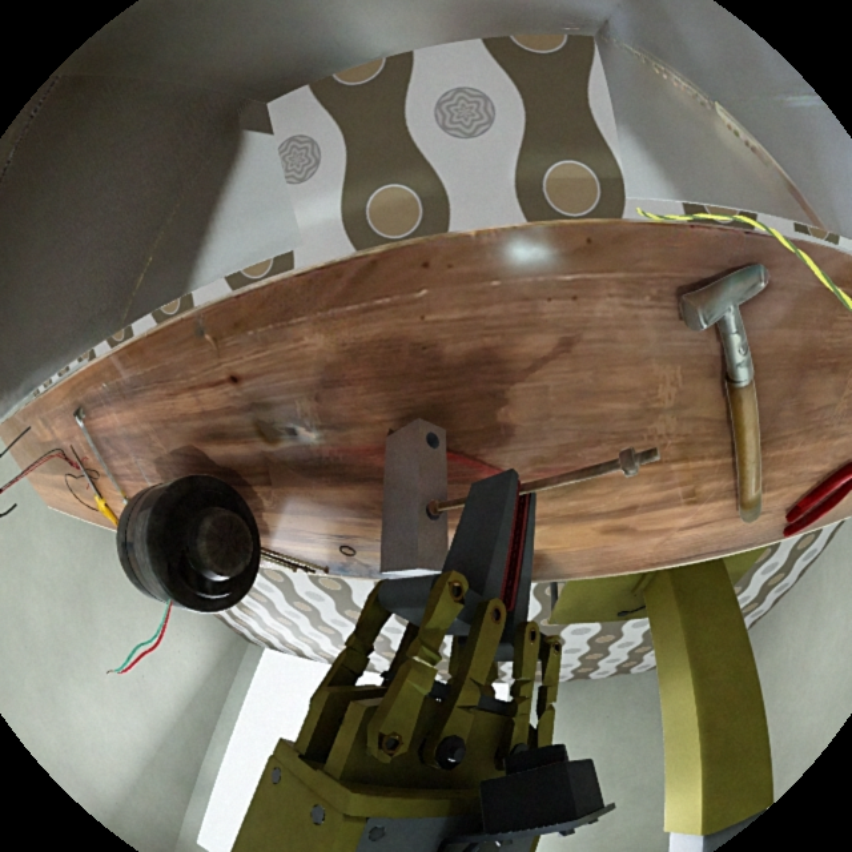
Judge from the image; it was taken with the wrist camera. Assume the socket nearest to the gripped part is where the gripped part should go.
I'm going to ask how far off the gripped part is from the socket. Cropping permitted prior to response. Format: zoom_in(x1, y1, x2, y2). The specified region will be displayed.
zoom_in(380, 440, 520, 580)
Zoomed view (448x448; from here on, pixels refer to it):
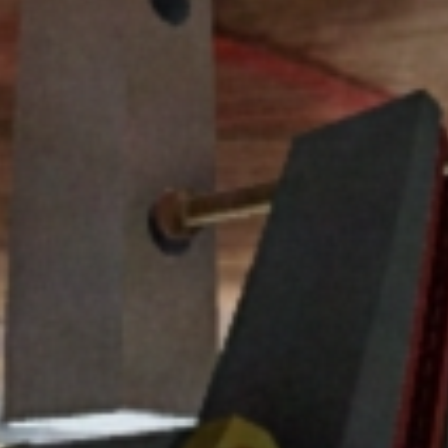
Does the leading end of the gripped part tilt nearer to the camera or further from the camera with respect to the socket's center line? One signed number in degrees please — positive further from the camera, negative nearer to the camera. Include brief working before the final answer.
If it were straight, the gripped part would be seen about 44° from end-on
It's seen about 43° from end-on
Its back end leans 44 - 43 = 1° nearer to the camera, so its leading end points further from the camera
So: 1
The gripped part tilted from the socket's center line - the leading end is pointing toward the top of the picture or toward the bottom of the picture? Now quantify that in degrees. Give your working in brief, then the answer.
Leading end at [169, 215]
10 mm back along its center line: [210, 207]
If it were straight, that would be at [210, 202]
The difference has a component of 4.5 px toward the bottom of the picture
At about 6.15 px/mm, that's 4.5 / 6.15 = 0.7 mm
Its back end leans asin(0.7 / 10) = 4° that way, so its leading end points toward the top of the picture
So: 4° up
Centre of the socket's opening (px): [170, 226]
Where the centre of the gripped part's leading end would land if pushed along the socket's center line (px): [167, 215]
